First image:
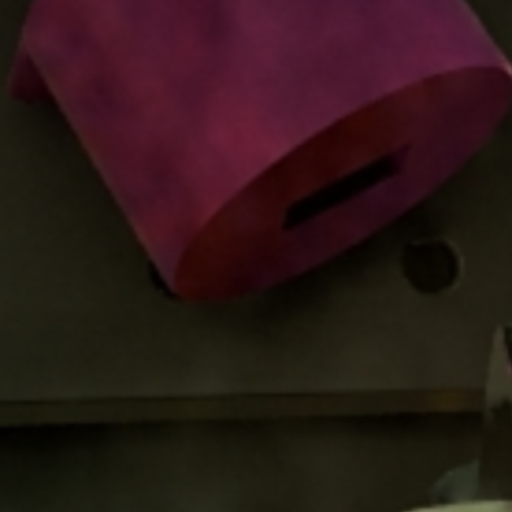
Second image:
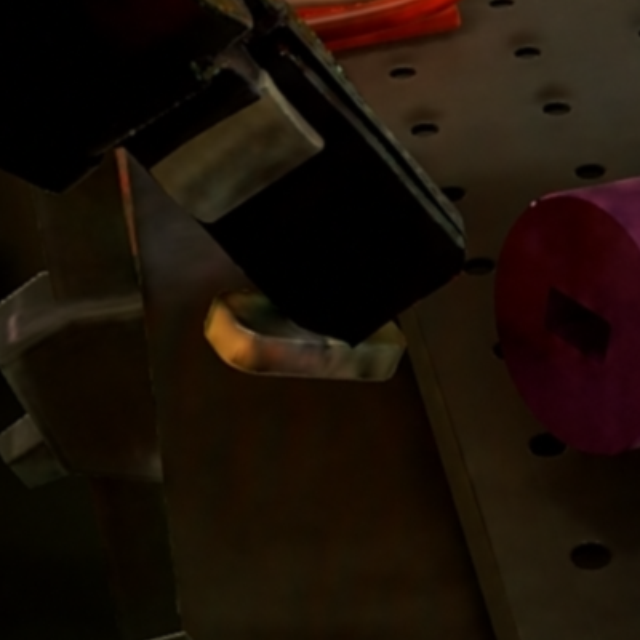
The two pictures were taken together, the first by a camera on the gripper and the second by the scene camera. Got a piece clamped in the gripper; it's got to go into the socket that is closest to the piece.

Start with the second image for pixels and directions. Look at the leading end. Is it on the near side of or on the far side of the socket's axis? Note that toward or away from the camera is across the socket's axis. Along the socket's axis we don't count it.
far side
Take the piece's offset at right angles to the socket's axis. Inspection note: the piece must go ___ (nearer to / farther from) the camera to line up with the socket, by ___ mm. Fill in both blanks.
Nearer to, 3.9 mm
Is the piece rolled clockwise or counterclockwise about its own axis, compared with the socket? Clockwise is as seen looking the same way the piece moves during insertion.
clockwise
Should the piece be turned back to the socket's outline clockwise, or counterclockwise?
counterclockwise
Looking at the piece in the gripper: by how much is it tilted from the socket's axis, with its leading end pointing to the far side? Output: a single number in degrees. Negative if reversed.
4
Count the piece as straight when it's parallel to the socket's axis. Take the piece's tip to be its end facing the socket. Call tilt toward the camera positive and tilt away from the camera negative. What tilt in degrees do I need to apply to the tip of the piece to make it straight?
+4°
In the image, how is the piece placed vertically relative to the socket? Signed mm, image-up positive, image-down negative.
+3.5 mm
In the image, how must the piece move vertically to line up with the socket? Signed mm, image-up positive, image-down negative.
-3.5 mm
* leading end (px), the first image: (465, 477)
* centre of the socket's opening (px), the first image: (346, 187)
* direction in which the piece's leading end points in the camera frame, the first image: [-0.44, -0.70, 0.57]
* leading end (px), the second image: (388, 341)
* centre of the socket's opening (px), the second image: (576, 325)
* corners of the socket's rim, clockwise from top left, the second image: (549, 284), (611, 323), (604, 367), (542, 326)
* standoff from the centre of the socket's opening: 27.2 mm
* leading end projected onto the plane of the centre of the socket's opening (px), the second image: (552, 304)
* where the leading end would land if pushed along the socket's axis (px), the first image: (296, 210)
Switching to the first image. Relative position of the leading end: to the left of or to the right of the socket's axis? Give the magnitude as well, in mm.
4.7 mm left
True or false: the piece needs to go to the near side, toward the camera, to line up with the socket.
False
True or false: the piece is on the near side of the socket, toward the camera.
True
